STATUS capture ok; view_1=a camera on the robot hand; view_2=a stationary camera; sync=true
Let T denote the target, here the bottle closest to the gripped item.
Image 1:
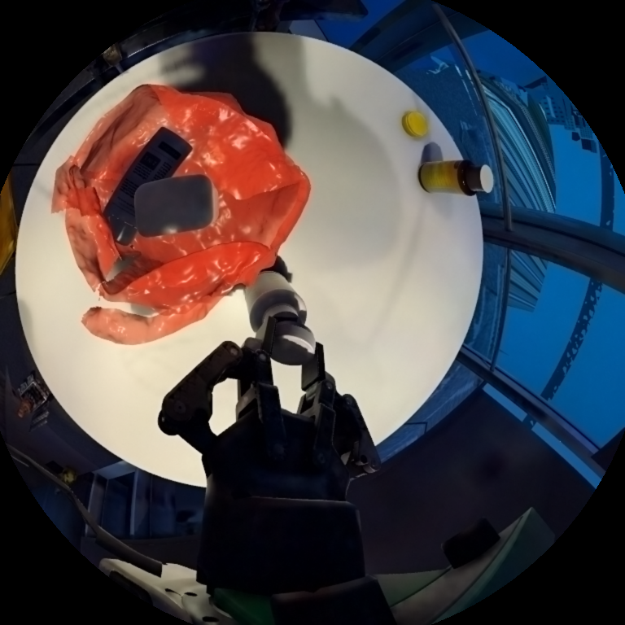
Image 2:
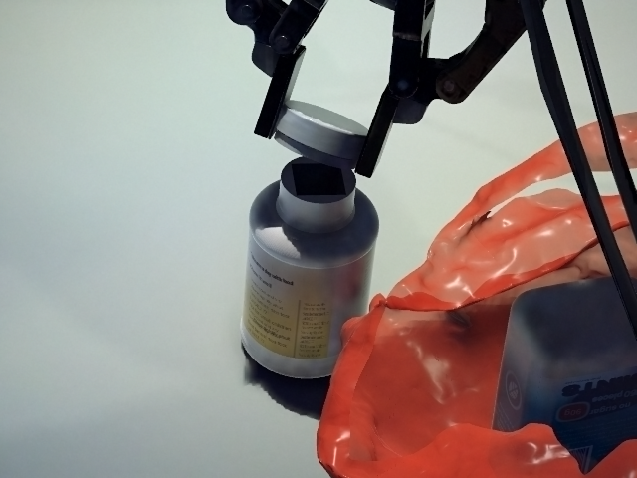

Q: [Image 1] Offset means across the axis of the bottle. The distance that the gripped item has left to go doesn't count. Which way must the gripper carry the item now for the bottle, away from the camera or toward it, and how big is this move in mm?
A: Toward the camera, 1.2 mm.

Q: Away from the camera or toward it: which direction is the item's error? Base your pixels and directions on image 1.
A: Away from the camera.

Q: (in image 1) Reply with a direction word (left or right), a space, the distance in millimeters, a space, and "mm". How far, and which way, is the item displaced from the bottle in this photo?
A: right 2.6 mm

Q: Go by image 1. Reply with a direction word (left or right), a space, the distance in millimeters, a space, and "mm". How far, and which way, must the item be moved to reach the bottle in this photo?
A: left 2.6 mm

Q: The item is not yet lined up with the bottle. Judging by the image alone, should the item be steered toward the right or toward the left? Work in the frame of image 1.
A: Toward the left

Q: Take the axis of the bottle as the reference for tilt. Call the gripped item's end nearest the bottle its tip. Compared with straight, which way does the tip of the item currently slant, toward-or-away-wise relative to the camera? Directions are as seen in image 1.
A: Toward the camera

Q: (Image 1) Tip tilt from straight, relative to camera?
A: 10° toward the camera.

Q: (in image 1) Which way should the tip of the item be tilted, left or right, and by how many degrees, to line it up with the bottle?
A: Left, 30 degrees

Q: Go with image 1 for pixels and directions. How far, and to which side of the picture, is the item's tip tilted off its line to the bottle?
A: 30° to the right

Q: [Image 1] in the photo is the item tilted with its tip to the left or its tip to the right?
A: right
